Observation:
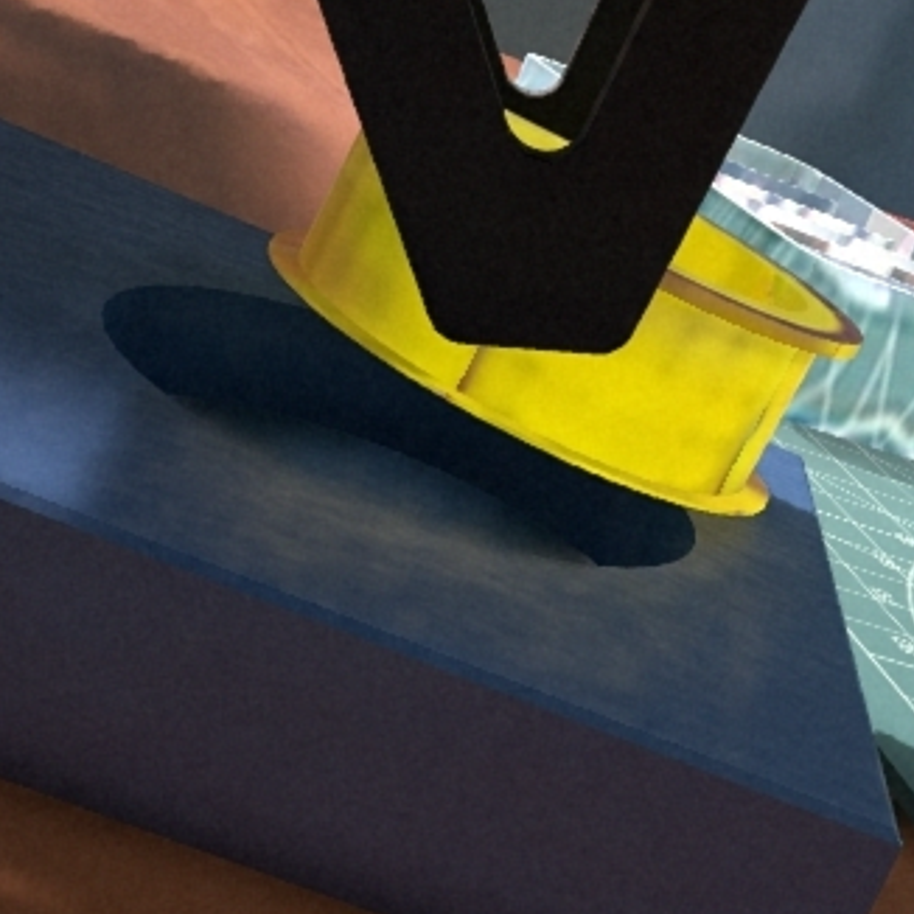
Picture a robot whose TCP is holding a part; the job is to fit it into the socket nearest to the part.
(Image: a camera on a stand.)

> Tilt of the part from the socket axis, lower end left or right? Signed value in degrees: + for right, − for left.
-5
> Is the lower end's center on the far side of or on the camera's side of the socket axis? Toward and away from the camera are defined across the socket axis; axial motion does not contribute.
Far side
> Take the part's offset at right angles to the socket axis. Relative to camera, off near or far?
Far
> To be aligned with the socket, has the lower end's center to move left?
Yes
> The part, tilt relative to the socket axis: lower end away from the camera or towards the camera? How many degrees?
1° towards
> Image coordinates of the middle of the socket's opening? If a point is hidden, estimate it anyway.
[412, 419]
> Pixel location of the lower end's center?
[526, 371]
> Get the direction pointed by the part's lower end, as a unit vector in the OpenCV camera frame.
[-0.49, 0.84, 0.22]
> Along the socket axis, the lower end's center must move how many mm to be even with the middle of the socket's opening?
4.4 mm
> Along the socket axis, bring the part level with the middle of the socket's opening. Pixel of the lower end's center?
[507, 416]
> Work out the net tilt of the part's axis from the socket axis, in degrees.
5
